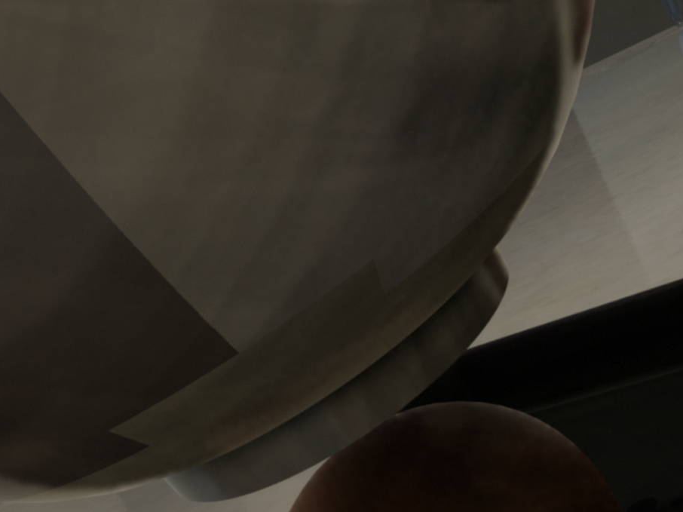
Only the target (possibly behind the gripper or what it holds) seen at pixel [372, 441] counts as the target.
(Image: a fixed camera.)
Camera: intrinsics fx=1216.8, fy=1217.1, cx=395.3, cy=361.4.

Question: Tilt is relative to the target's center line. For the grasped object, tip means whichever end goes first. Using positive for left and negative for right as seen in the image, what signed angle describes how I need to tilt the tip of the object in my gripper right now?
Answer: 7°
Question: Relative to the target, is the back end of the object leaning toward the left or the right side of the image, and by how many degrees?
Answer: Toward the left side, 7 degrees
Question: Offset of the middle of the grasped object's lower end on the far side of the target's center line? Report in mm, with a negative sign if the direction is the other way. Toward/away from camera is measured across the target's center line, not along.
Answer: -1
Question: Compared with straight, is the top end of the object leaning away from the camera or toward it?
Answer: Toward
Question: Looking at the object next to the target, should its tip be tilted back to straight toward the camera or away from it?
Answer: Its tip should be tilted back toward the camera.
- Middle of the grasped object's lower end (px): (336, 367)
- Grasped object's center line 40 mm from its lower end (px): (123, 63)
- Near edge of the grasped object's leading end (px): (372, 430)
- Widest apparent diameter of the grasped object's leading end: 402 px
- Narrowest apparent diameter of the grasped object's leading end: 125 px
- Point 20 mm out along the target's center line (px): (291, 289)
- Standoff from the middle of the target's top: 10 mm
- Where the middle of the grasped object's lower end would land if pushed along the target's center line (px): (375, 441)
